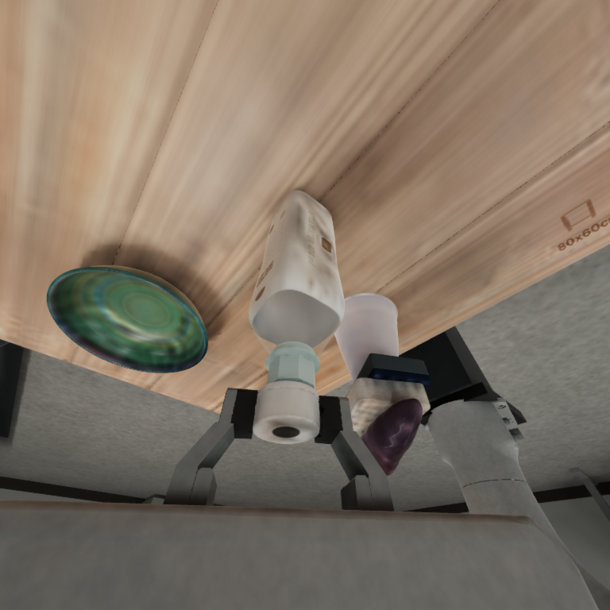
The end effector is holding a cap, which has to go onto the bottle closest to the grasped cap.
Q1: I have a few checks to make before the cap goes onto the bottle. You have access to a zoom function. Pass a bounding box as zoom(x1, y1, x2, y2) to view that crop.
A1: zoom(220, 350, 320, 450)
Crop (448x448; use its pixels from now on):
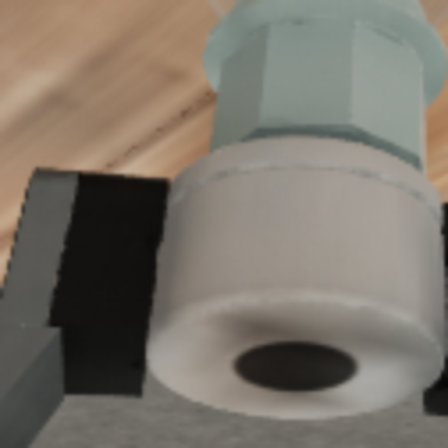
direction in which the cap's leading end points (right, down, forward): [0.00, -0.67, 0.74]
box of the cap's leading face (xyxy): [165, 133, 441, 271]
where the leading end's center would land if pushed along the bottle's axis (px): [305, 181]
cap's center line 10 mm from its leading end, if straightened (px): [297, 295]

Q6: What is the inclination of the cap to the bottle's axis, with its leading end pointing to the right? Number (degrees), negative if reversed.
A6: -1

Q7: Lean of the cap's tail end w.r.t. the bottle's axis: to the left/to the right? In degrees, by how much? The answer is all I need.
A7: 1° right
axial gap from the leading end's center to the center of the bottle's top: 3.3 mm
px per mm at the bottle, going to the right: 8.6
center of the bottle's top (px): [319, 182]
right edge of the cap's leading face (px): [441, 212]
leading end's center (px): [303, 208]
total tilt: 1°
